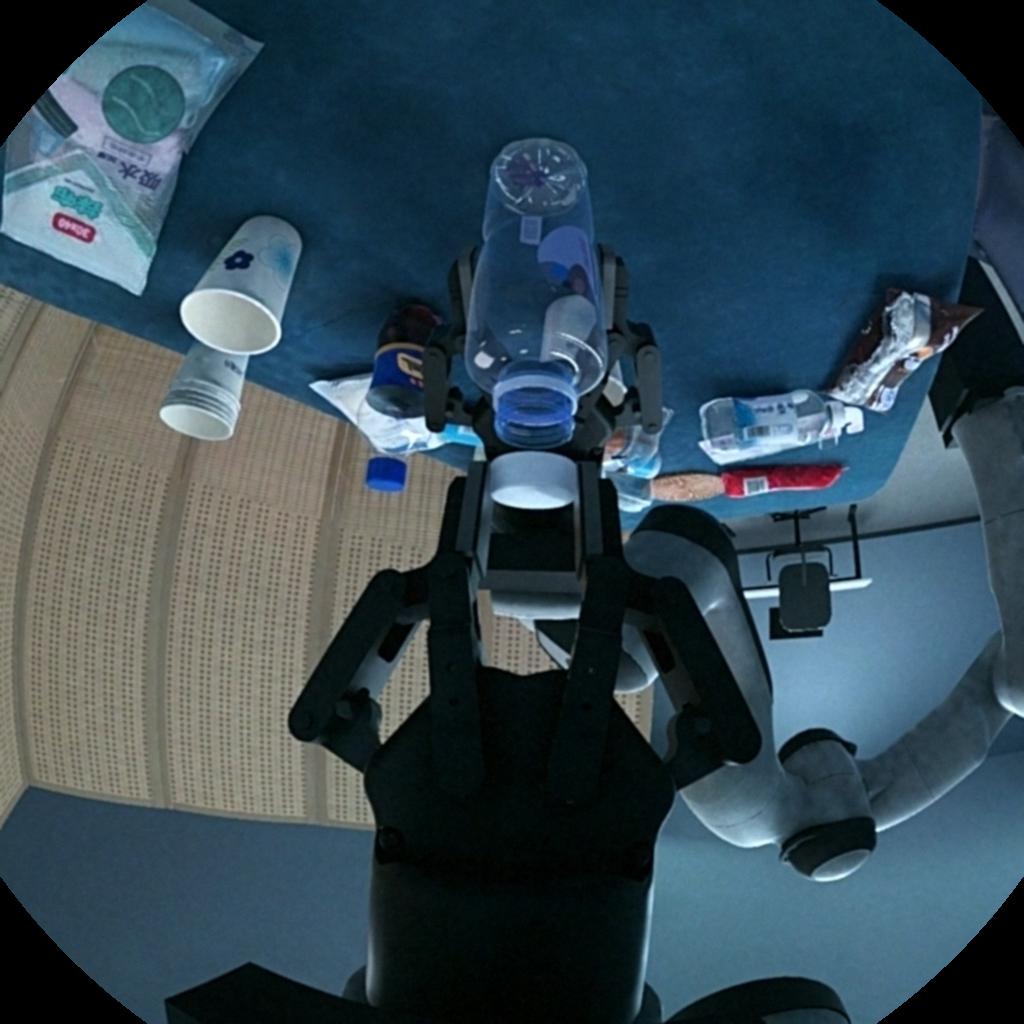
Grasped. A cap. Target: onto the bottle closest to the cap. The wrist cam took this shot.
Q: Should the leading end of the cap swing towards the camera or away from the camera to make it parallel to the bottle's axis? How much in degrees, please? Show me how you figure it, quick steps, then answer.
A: If it were straight, the cap would be seen about 69° from end-on
It's seen about 70° from end-on
Its back end leans 70 - 69 = 1° away from the camera, so its leading end points towards the camera
Answer: away, 1 degree
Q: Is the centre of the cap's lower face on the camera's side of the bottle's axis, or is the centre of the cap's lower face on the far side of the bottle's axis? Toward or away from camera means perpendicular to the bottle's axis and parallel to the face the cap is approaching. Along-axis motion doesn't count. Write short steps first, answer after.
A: Leading end at [533, 467], bottle at [534, 434]
Gap along the axis ≈ 10.6 mm
Pushed straight on, it lands at [534, 440]
Its miss has a component of 6.9 px away from the camera
Scale that way ≈ 1.13 px/mm
Offset = 6.9 / 1.13 = 6.1 mm
Answer: far side
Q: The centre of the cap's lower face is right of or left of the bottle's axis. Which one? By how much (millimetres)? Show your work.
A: Leading end at [533, 467], bottle at [534, 434]
Gap along the axis ≈ 10.6 mm
Pushed straight on, it lands at [534, 440]
Its miss has a component of 0.6 px right
Scale that way ≈ 2.7 px/mm
Offset = 0.6 / 2.7 = 0.2 mm
Answer: right, 0.2 mm
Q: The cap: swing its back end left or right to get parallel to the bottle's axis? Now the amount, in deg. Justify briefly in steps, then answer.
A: Leading end at [533, 467]
10 mm back along its center line: [533, 493]
If it were straight, that would be at [533, 493]
The difference has a component of 0.0 px left
At about 2.77 px/mm, that's 0.0 / 2.77 = 0.0 mm
Its back end leans asin(0.0 / 10) = 0° that way
Answer: 0 degrees
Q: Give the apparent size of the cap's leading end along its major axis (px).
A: 86 px
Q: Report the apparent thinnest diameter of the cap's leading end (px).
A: 29 px
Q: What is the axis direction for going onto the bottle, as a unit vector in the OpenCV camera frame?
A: [0.04, -0.97, 0.26]
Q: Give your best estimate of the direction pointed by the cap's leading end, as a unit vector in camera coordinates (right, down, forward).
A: [0.05, -0.97, 0.24]
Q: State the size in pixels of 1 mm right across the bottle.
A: 2.8
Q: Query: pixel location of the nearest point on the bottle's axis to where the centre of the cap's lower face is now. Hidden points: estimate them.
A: [533, 461]
